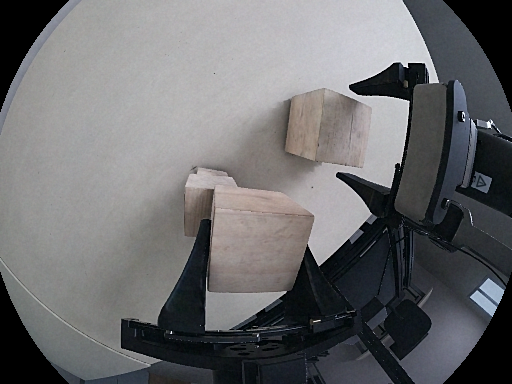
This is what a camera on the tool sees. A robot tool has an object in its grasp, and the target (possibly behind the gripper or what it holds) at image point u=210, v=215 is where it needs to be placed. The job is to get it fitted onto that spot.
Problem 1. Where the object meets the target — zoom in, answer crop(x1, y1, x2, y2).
crop(150, 130, 350, 330)
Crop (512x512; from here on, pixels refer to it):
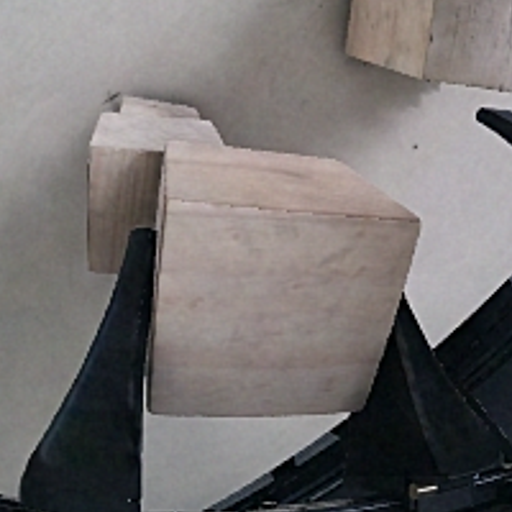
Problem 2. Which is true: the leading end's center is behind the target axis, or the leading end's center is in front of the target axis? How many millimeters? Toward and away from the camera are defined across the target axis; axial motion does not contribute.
11 mm behind
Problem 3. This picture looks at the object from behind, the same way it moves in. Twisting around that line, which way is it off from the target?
Clockwise.
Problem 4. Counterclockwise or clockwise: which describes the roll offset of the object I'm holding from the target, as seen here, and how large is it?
Clockwise, 2°.
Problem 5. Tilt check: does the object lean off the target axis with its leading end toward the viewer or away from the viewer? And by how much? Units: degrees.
6° away
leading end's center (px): [241, 232]
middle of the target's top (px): [155, 218]
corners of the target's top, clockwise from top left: [88, 145], [232, 156], [215, 278], [86, 274]
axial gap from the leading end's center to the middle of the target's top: 7 mm
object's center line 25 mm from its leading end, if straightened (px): [258, 270]
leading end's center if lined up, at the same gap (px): [156, 227]
